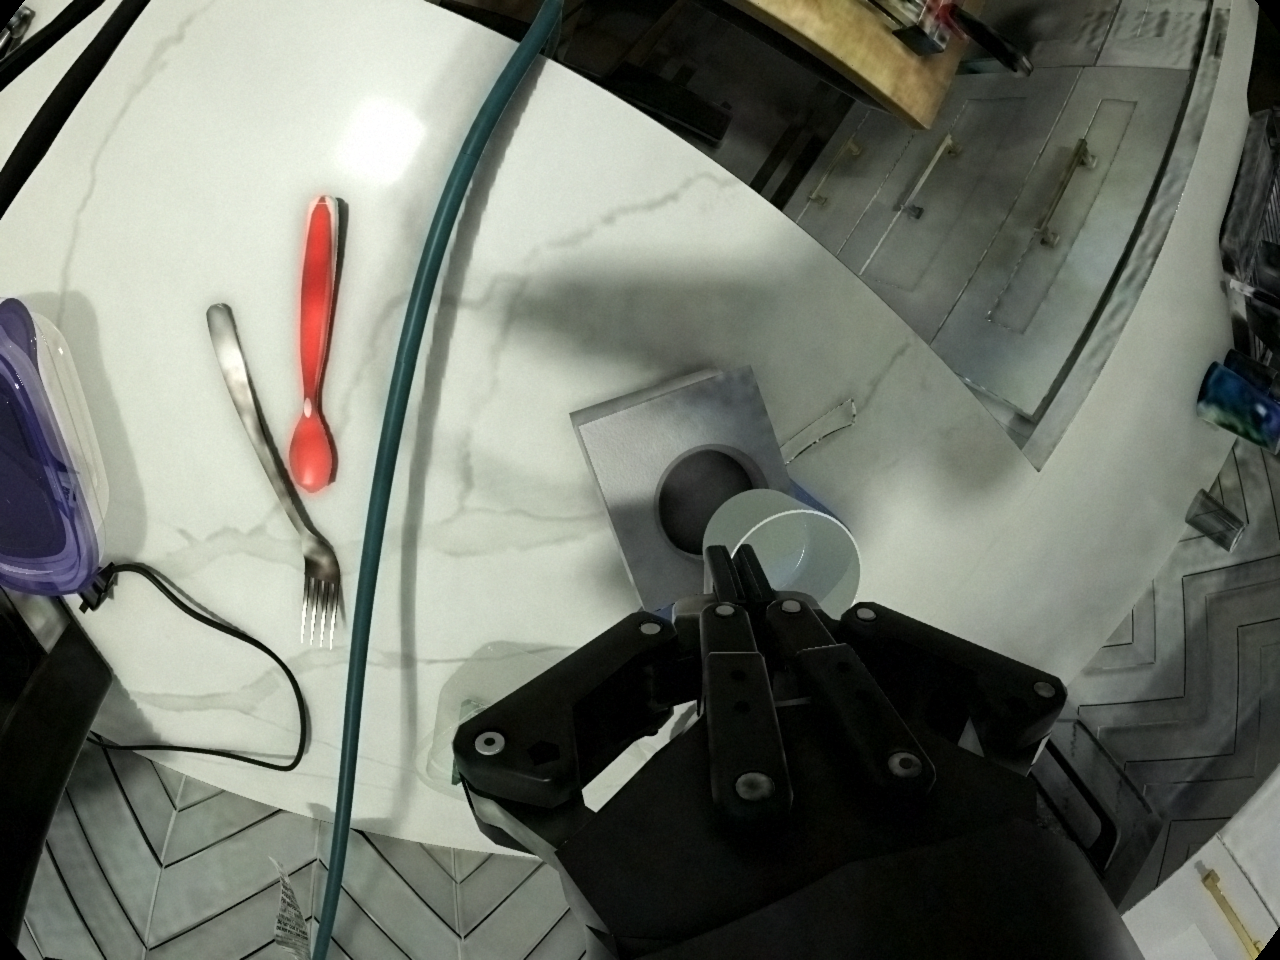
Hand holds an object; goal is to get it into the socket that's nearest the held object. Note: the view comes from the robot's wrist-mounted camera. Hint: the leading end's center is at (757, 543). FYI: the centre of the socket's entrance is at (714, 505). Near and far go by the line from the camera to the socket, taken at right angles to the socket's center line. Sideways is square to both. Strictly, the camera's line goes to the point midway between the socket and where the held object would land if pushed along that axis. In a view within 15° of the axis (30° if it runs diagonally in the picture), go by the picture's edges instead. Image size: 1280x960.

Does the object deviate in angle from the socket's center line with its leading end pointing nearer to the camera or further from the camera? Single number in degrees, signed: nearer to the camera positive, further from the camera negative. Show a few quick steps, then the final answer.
Leading end at (757, 543)
30 mm back along its center line: (779, 566)
If it were straight, that would be at (787, 556)
The difference has a component of 3.8 px nearer to the camera
At about 2.56 px/mm, that's 3.8 / 2.56 = 1.5 mm
Its rear end leans asin(1.5 / 30) = 3° that way, so its leading end points further from the camera
So: -3
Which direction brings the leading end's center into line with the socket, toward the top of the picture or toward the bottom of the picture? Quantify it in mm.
8.4 mm up
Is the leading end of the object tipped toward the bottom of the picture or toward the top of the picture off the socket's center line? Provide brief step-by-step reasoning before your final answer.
Leading end at (757, 543)
30 mm back along its center line: (779, 566)
If it were straight, that would be at (787, 556)
The difference has a component of 12.0 px toward the bottom of the picture
At about 2.9 px/mm, that's 12.0 / 2.9 = 4.1 mm
Its rear end leans asin(4.1 / 30) = 8° that way, so its leading end points toward the top of the picture
So: up
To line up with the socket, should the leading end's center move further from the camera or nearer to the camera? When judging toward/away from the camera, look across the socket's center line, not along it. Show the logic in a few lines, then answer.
Leading end at (757, 543), socket at (714, 505)
Gap along the axis ≈ 14.1 mm
Pushed straight in, it lands at (745, 538)
Its miss has a component of 41.1 px further from the camera
Scale that way ≈ 2.25 px/mm
Offset = 41.1 / 2.25 = 18.3 mm
So: nearer
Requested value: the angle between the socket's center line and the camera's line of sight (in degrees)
17
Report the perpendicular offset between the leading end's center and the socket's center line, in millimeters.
20.1
